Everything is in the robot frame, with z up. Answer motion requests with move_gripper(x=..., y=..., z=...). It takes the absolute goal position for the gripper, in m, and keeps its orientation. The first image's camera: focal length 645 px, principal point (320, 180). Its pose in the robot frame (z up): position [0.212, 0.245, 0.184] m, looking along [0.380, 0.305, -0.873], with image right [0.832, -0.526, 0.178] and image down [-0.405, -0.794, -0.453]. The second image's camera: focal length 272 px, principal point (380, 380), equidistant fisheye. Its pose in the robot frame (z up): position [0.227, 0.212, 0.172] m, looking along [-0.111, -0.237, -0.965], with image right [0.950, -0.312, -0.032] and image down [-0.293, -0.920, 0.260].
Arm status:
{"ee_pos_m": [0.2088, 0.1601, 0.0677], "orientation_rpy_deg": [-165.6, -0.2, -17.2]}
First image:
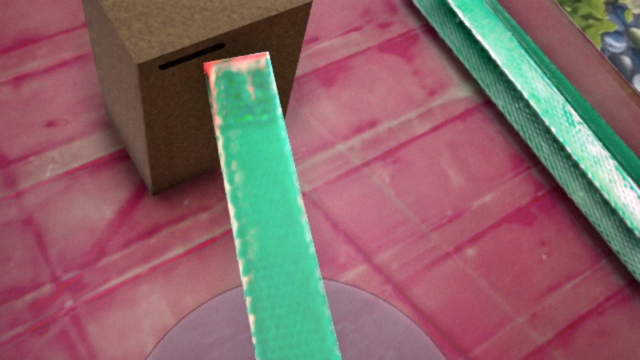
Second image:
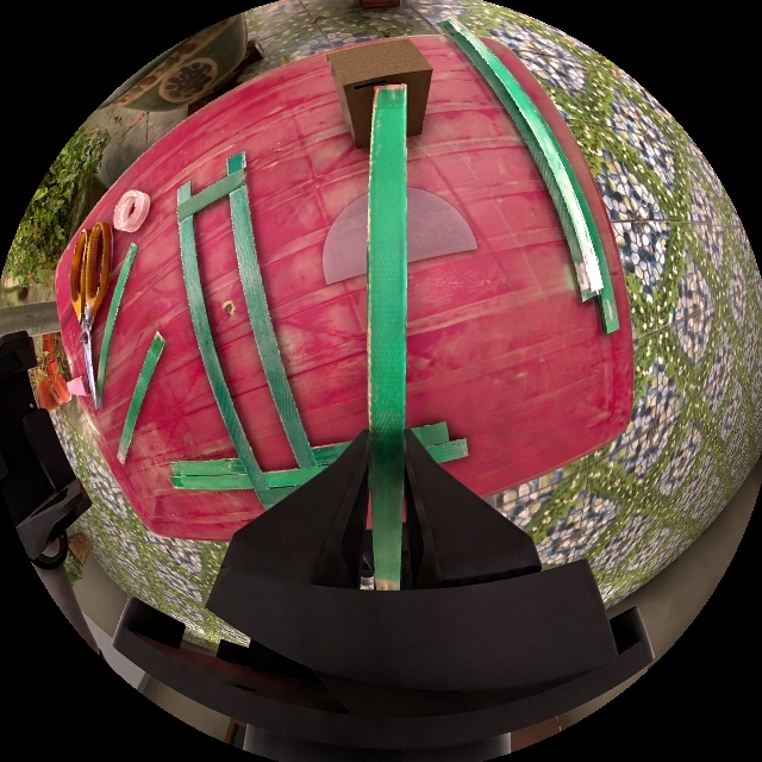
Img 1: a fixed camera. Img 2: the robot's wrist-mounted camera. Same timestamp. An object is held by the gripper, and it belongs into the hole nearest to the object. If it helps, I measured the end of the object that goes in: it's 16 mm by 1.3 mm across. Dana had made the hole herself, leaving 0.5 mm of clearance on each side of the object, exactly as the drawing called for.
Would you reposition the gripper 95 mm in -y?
move_gripper(x=0.2088, y=0.0651, z=0.0677)
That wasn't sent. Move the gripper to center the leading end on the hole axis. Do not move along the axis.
move_gripper(x=0.2003, y=0.1601, z=0.0671)
